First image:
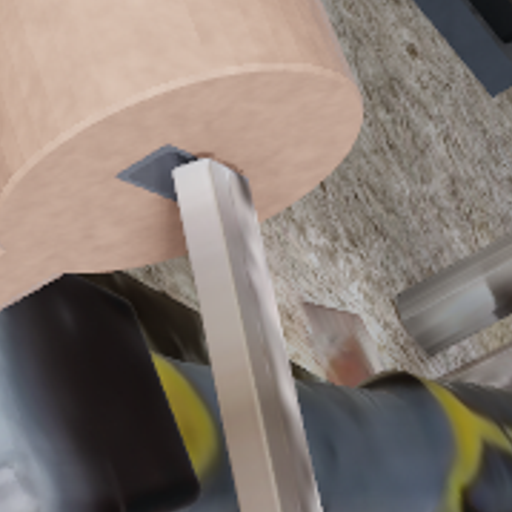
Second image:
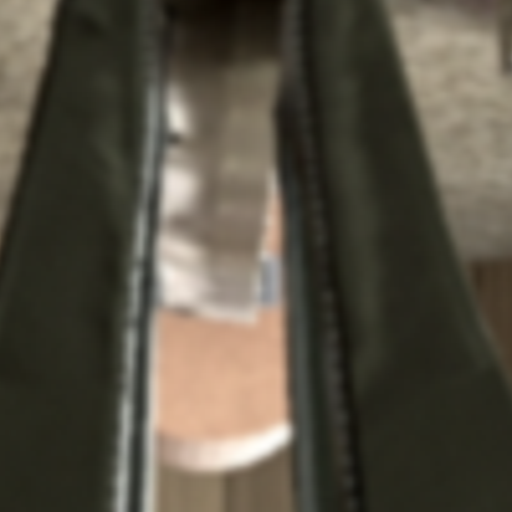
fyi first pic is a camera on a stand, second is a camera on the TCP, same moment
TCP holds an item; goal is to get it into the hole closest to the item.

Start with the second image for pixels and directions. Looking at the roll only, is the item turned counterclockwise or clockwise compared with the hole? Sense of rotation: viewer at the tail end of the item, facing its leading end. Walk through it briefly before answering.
Across its leading end, its midline runs from (165, 298) to (255, 308)
Matched to the hole, that would run from (165, 303) to (256, 303)
So it's rolled about 7° clockwise
=> clockwise

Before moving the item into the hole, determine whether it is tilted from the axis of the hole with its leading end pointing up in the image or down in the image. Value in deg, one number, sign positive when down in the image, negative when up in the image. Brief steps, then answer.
Leading end at (210, 303)
50 mm back along its center line: (215, 124)
If it were straight, that would be at (223, 213)
The difference has a component of 91.2 px up in the image
At about 10.92 px/mm, that's 91.2 / 10.92 = 8.4 mm
Its tail end leans asin(8.4 / 50) = 10° that way, so its leading end points down in the image
=> 10

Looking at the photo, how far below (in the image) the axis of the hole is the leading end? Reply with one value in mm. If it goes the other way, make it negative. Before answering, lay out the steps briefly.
Leading end at (210, 303), hole at (213, 280)
Gap along the axis ≈ 0.5 mm
Pushed straight in, it lands at (210, 304)
Its miss has a component of 23.6 px down in the image
Scale that way ≈ 8.35 px/mm
Offset = 23.6 / 8.35 = 2.8 mm
=> 2.8

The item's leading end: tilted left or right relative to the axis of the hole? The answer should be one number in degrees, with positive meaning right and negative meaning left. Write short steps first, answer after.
Leading end at (210, 303)
50 mm back along its center line: (215, 124)
If it were straight, that would be at (223, 213)
The difference has a component of 8.2 px left
At about 11.25 px/mm, that's 8.2 / 11.25 = 0.7 mm
Its tail end leans asin(0.7 / 50) = 1° that way, so its leading end points right
=> 1

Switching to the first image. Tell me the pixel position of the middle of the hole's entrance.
(182, 177)

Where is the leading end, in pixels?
(209, 169)

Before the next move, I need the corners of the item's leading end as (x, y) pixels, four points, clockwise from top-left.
(168, 162), (206, 149), (249, 176), (212, 188)

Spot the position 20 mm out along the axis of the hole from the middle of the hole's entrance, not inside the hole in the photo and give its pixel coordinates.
(252, 363)

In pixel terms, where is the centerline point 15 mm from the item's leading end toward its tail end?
(241, 317)

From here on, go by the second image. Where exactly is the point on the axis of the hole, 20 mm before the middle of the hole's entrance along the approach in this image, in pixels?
(218, 248)

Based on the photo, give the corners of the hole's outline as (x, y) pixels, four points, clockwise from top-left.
(159, 258), (267, 259), (268, 302), (159, 302)

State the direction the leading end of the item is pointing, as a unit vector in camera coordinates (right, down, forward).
[-0.01, 0.40, 0.92]

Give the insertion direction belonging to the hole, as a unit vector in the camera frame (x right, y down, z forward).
[-0.02, 0.24, 0.97]

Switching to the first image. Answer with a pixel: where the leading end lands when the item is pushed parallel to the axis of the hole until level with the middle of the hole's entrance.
(208, 164)

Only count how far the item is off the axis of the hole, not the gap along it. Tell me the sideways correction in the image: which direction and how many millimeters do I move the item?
Left, 2.7 mm

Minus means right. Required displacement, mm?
2.7 mm
